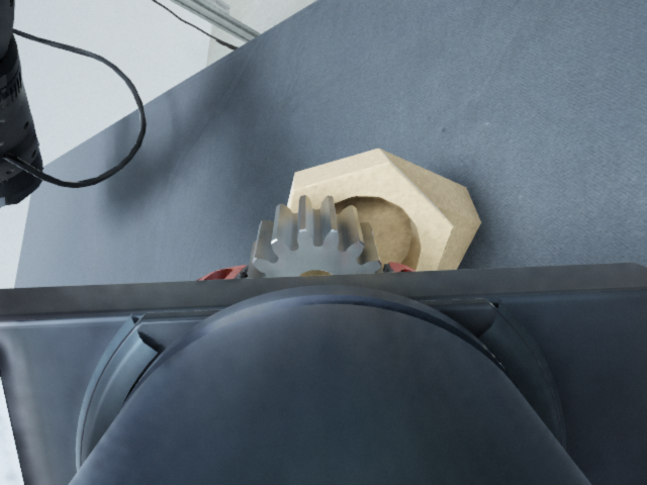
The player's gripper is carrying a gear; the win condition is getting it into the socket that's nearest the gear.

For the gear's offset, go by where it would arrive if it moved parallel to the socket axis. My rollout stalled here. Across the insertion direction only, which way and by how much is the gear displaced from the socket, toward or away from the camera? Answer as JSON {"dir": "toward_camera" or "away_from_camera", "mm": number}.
{"dir": "toward_camera", "mm": 7.2}
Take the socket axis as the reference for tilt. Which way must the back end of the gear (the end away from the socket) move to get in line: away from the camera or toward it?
Toward it
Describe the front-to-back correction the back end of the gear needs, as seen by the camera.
Leaning toward the camera
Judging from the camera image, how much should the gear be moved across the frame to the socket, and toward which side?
16.6 mm toward the right
